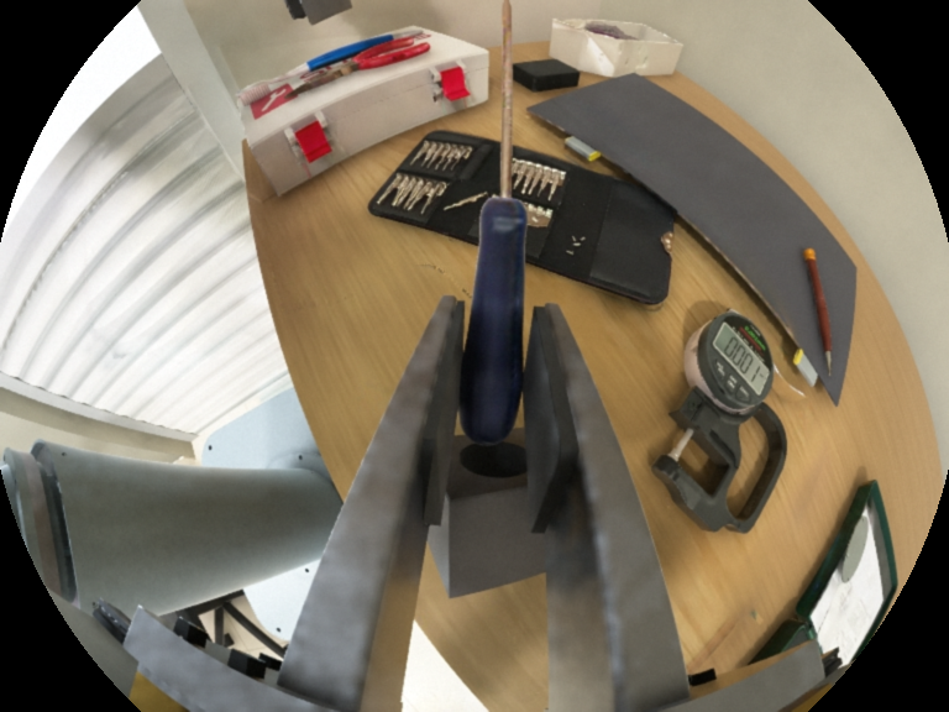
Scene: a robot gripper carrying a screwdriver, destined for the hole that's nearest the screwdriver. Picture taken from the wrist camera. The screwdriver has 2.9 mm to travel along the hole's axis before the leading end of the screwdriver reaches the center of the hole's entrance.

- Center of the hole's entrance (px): (496, 457)
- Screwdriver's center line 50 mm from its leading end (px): (496, 275)
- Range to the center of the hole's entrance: 10.2 cm
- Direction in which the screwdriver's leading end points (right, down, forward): [-0.05, 0.96, 0.28]
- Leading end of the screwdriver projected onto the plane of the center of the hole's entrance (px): (485, 447)
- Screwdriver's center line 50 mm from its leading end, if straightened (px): (494, 274)
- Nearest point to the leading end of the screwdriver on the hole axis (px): (497, 449)
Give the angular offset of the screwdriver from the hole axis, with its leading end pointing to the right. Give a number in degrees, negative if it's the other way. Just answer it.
-1
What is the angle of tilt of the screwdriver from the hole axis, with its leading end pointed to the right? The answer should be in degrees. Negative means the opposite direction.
-1
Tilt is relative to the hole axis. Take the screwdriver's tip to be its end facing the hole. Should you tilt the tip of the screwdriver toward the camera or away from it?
toward
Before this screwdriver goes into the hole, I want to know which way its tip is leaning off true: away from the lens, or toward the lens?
Away from the lens
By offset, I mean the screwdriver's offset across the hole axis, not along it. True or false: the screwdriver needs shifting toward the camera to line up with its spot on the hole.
True
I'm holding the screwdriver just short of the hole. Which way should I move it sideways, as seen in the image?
Right.
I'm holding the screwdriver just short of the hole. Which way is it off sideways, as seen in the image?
Left.
